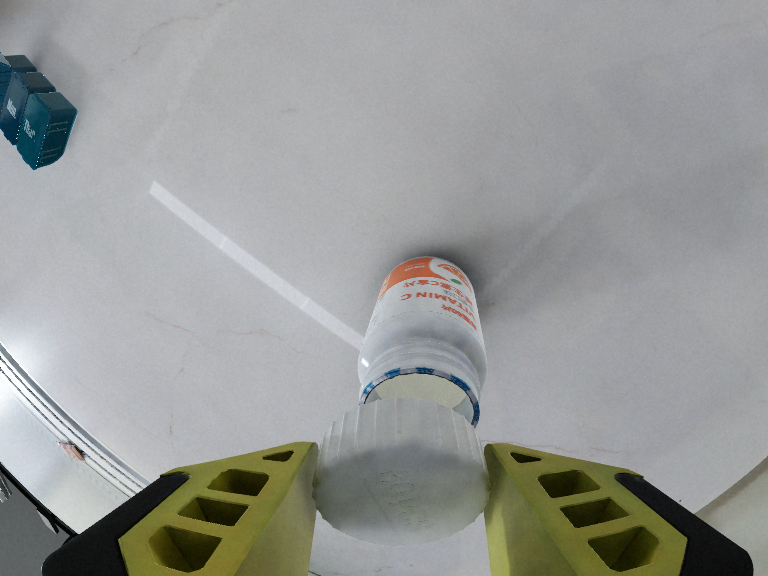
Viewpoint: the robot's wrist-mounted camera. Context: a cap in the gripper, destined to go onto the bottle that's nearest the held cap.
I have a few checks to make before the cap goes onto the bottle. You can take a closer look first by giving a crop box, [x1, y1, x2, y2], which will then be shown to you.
[260, 280, 540, 560]
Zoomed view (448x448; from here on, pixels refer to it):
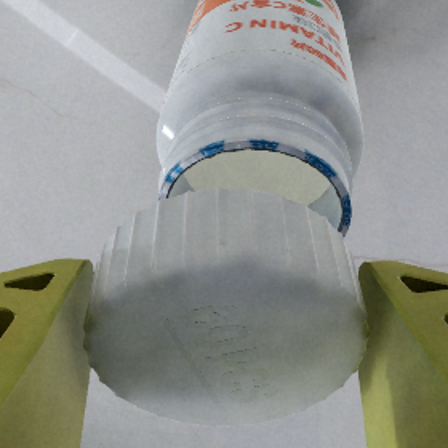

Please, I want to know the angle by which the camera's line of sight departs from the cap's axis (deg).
46

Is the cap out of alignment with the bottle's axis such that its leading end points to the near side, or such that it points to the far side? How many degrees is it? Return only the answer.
5 degrees to the far side

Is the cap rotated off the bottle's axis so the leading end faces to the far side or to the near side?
Far side

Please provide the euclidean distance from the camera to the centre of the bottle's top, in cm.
11.2 cm

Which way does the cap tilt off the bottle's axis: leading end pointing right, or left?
Left

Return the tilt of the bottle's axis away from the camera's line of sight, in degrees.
44

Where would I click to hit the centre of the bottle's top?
(253, 218)

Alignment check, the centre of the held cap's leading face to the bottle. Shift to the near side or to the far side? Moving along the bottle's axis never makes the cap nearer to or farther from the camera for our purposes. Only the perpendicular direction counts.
Near side

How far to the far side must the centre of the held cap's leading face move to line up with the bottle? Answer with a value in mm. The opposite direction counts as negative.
-0.8

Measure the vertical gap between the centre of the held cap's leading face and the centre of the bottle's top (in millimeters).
16.0

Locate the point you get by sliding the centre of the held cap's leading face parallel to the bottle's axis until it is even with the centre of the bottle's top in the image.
(233, 220)

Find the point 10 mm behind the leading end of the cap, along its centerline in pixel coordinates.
(226, 333)

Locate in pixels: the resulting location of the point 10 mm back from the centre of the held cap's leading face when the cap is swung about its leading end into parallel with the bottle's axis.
(218, 336)

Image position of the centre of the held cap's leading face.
(225, 287)
